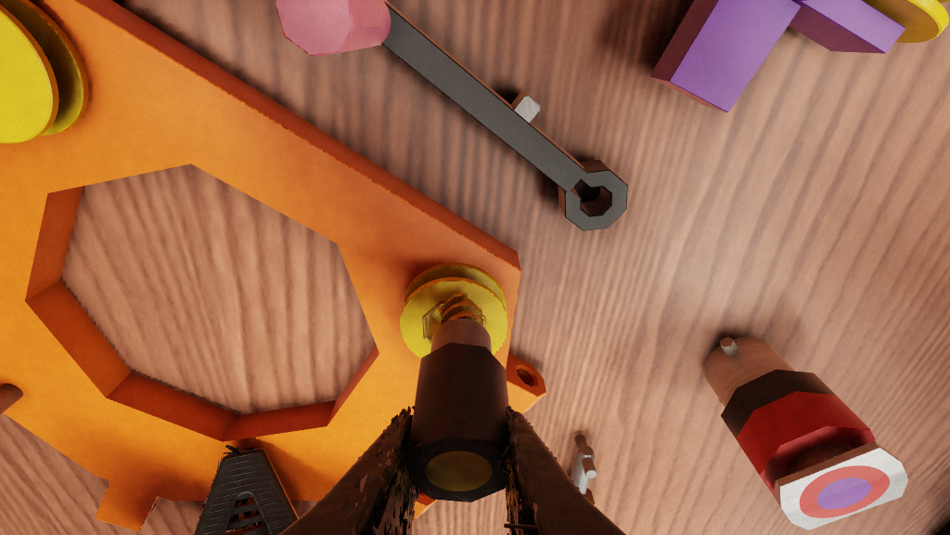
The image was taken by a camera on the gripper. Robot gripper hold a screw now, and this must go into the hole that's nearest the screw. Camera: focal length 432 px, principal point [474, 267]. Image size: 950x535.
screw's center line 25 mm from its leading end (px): [460, 367]

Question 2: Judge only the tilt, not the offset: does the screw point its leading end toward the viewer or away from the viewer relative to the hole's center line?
toward

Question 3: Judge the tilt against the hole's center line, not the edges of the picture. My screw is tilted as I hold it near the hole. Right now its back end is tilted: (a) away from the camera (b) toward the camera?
a
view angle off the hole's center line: 36.9°

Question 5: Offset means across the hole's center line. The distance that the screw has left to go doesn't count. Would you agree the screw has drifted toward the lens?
Yes

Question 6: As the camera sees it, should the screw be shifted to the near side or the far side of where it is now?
the far side
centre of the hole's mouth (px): [453, 328]

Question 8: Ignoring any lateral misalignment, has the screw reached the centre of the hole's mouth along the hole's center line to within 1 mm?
yes
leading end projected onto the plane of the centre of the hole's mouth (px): [462, 305]
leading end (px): [462, 307]
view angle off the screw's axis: 36.8°
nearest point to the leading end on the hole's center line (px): [453, 329]
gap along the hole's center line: 0.0007 m
